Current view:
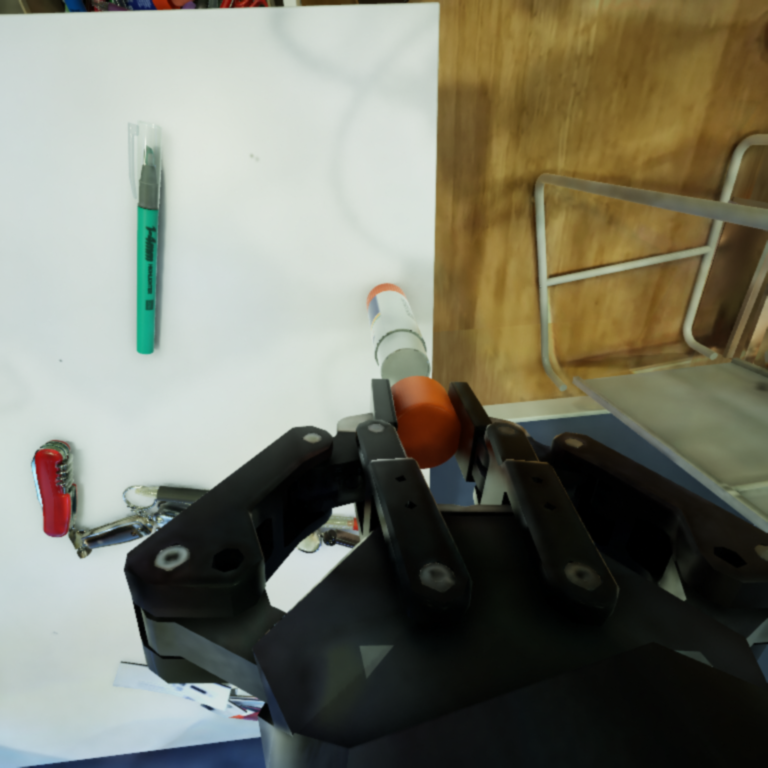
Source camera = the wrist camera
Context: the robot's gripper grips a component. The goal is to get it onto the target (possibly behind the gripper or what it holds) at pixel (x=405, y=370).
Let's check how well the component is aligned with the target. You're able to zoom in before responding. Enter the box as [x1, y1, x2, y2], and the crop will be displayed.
[340, 310, 490, 460]
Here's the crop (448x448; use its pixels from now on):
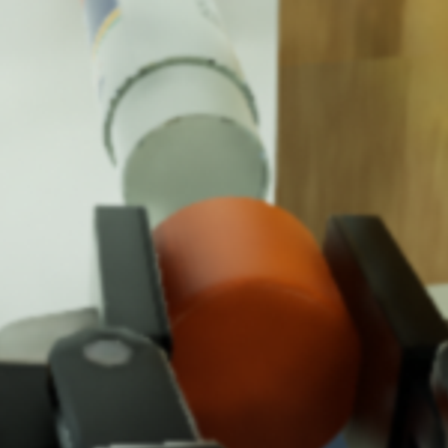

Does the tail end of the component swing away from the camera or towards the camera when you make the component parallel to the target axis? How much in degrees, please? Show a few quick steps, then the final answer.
If it were straight, the component would be seen about 34° from end-on
It's seen about 27° from end-on
Its tail end leans 34 - 27 = 7° towards the camera, so its leading end points away from the camera
Final answer: Away, 7°

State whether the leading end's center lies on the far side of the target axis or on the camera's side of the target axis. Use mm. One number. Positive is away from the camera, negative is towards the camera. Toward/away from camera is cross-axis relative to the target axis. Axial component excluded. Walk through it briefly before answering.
Leading end at x=226, y=288, target at x=196, y=182
Gap along the axis ≈ 31.9 mm
Pushed straight on, it lands at x=195, y=179
Its miss has a component of 2.8 px towards the camera
Scale that way ≈ 5.51 px/mm
Offset = 2.8 / 5.51 = 0.5 mm
Final answer: -0.5
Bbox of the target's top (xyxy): [121, 113, 271, 246]
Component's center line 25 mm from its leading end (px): x=253, y=382
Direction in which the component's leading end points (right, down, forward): [-0.06, -0.40, 0.92]
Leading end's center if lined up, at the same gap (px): x=227, y=291
